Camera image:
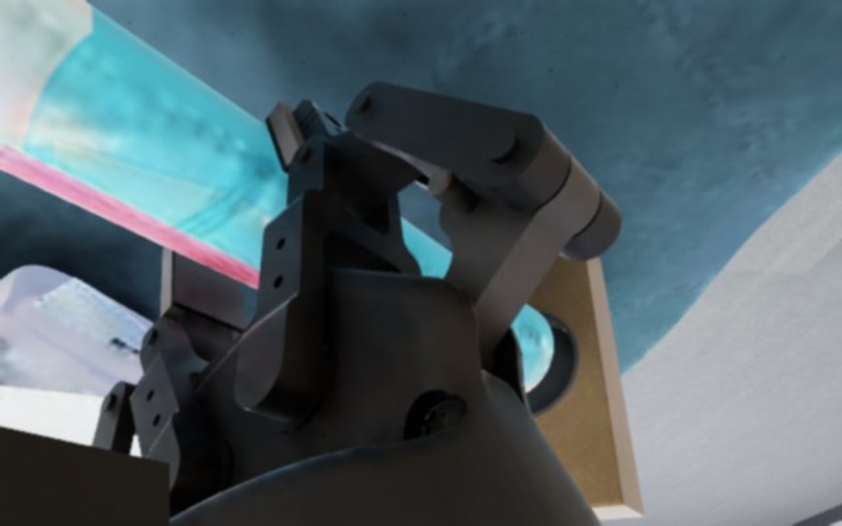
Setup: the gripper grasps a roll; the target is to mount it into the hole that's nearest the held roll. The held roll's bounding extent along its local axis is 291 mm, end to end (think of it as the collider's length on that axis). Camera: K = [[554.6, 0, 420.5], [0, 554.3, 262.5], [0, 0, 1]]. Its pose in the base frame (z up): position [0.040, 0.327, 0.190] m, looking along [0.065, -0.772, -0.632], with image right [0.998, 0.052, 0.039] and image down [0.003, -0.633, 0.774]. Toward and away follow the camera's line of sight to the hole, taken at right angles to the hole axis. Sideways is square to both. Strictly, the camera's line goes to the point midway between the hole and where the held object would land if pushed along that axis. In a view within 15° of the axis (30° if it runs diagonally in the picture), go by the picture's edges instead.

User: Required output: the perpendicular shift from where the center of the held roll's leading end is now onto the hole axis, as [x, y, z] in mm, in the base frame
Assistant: [-0.5, -0.4, -0.1]
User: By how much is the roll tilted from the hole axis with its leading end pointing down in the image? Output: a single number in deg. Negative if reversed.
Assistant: -5
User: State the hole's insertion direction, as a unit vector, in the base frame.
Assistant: [0.65, -0.76, 0.00]
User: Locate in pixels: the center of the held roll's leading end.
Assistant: (511, 353)
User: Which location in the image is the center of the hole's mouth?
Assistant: (522, 363)
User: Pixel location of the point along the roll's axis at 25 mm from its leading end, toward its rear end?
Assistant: (479, 335)
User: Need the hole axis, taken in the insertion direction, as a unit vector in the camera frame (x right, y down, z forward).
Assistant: [0.60, 0.49, 0.63]
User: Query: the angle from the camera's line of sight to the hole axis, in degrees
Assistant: 36°
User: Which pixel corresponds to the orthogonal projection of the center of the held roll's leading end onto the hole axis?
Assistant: (509, 354)
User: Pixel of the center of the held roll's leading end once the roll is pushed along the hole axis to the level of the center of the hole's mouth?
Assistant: (523, 363)
